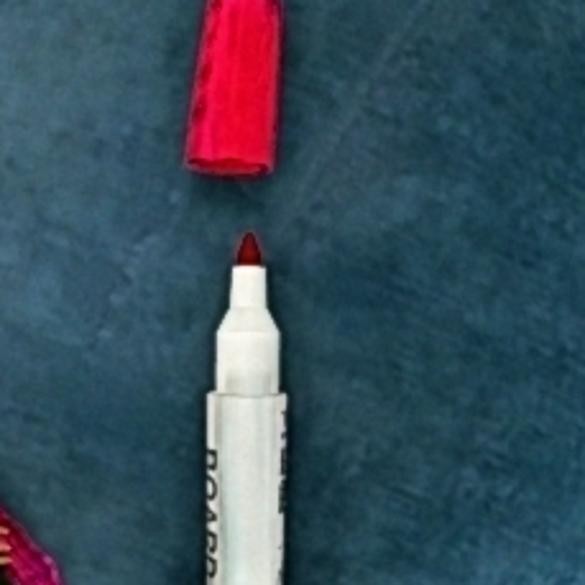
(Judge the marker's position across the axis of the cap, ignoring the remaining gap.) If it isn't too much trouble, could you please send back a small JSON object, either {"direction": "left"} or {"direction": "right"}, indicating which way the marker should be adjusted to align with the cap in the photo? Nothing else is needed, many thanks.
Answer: {"direction": "left"}
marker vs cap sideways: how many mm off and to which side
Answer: 5.2 mm, right
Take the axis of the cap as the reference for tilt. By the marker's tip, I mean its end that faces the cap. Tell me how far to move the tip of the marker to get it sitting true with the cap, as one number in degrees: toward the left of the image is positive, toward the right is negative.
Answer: -4°
